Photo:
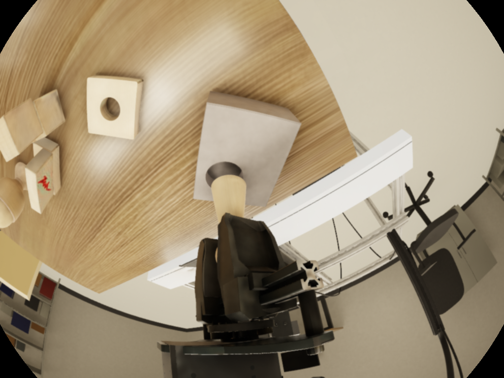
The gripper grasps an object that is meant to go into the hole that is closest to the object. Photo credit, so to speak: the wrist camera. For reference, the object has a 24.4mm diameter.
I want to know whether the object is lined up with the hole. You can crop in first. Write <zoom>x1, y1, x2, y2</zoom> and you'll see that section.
<zoom>160, 120, 260, 220</zoom>
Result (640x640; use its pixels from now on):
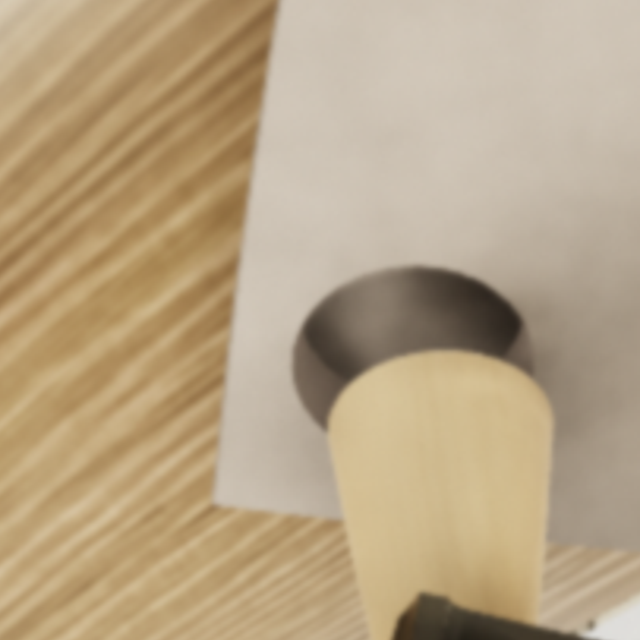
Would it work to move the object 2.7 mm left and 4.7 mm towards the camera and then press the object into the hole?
No. Swing the object's tail end 9° towards the camera, pivoting on its leading end. Then make that move, and guide it straight in.
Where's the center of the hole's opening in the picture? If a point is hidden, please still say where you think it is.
(413, 368)
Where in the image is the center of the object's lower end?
(440, 428)
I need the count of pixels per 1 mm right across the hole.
9.2
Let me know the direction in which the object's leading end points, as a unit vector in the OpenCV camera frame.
[-0.12, -0.76, 0.64]
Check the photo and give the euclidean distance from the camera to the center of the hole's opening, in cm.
13.7 cm
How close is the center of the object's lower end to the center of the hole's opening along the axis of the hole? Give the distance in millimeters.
4.7 mm
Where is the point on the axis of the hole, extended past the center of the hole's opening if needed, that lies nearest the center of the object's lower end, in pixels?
(413, 395)
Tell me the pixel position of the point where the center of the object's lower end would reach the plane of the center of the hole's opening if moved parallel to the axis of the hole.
(439, 401)
